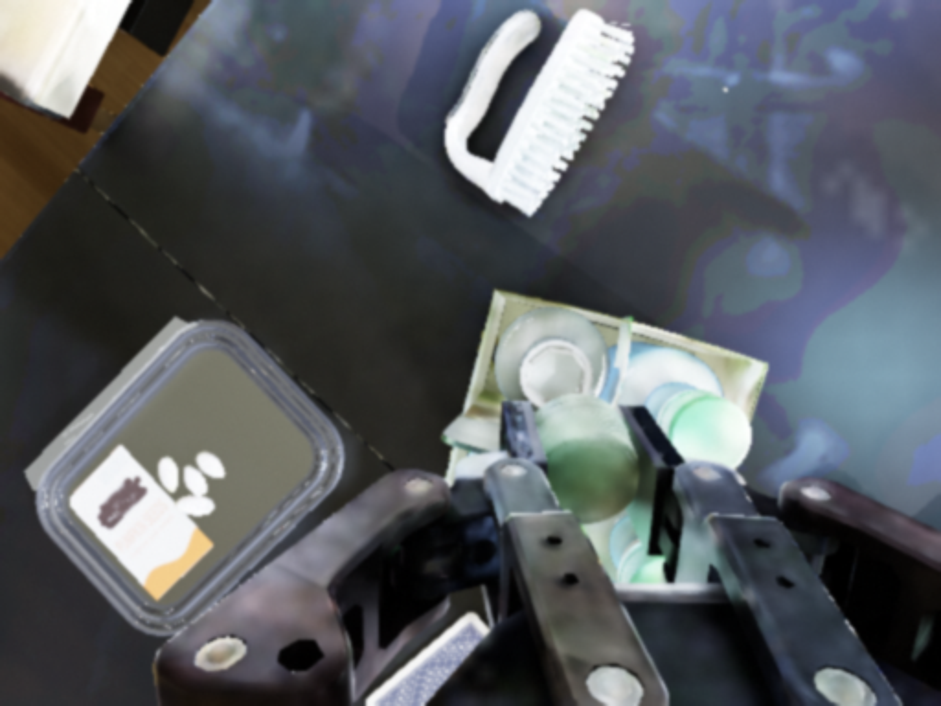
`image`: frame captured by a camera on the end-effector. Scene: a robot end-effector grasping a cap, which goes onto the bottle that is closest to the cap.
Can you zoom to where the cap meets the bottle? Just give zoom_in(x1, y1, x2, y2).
zoom_in(460, 300, 700, 540)
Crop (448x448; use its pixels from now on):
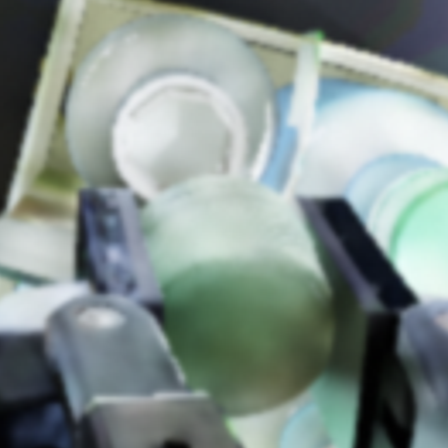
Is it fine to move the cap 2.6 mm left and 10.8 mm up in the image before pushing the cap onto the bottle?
No. Tilt the cap's rear end 5.8° left and 21.7° up in the image, pivoting on its leading end. Then make that move, and guide it straight on.
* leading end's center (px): (213, 254)
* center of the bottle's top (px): (182, 148)
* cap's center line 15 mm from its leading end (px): (232, 317)
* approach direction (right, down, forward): [0.09, -0.05, 0.99]
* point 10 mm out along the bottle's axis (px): (185, 154)
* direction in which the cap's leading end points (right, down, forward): [-0.01, -0.42, 0.91]
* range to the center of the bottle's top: 20.9 cm
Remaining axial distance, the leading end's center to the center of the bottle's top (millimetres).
Can't tell exactly when looking along the axis: roughly 36 to 58 mm. A look from the side would help.
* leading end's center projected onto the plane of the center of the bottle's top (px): (197, 211)
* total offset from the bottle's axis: 11.1 mm
